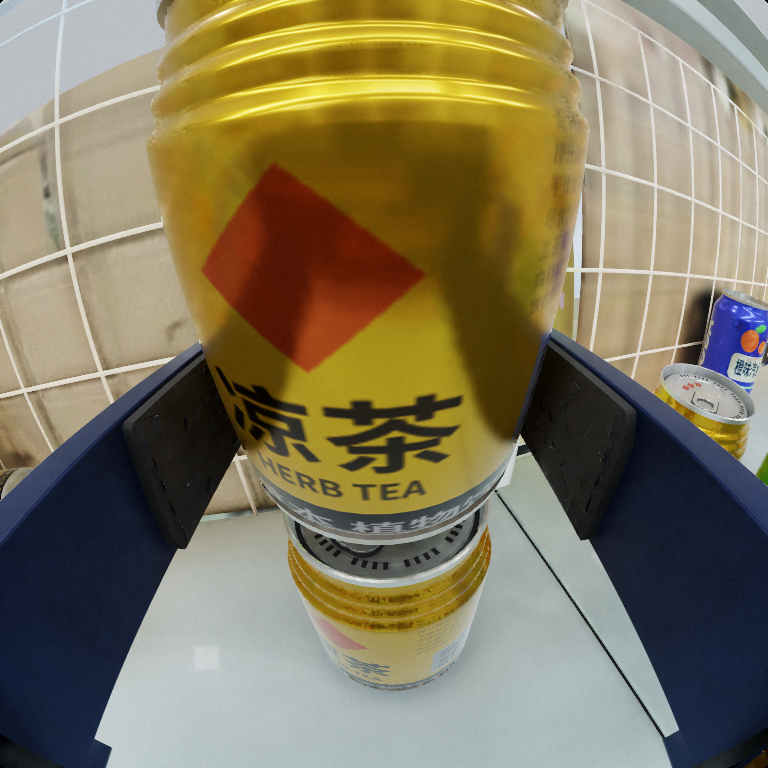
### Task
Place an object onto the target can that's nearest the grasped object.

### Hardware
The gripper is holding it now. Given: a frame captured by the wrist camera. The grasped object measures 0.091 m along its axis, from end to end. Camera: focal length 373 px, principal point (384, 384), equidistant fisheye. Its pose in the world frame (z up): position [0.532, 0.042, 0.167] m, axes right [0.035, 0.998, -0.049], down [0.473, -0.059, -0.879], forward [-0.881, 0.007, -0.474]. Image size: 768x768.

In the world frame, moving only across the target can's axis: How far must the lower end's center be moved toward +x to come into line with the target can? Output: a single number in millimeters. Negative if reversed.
1.8
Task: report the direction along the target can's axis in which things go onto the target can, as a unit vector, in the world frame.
[0.00, 0.00, -1.00]
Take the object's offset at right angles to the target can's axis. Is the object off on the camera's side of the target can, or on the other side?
the other side
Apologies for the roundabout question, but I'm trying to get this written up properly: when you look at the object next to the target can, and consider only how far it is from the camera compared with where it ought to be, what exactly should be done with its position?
Move it closer to the camera
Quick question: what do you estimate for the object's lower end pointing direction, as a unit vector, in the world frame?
[-0.23, -0.01, -0.97]
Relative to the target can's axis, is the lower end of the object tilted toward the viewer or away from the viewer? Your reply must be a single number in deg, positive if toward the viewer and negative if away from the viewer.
-13
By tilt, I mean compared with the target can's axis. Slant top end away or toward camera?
away
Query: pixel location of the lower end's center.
(380, 424)
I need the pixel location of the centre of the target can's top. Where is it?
(385, 493)
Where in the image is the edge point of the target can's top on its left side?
(282, 497)
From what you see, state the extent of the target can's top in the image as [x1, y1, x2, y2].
[281, 432, 491, 582]
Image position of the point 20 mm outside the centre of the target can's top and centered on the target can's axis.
(381, 436)
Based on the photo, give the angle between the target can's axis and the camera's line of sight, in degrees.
45 deg
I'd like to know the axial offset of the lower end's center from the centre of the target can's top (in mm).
22.5 mm
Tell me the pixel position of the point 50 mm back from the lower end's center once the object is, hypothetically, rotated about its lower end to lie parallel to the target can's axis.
(367, 214)
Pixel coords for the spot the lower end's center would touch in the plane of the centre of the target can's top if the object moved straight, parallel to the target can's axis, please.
(384, 489)
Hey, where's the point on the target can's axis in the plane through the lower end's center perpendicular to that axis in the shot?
(381, 428)
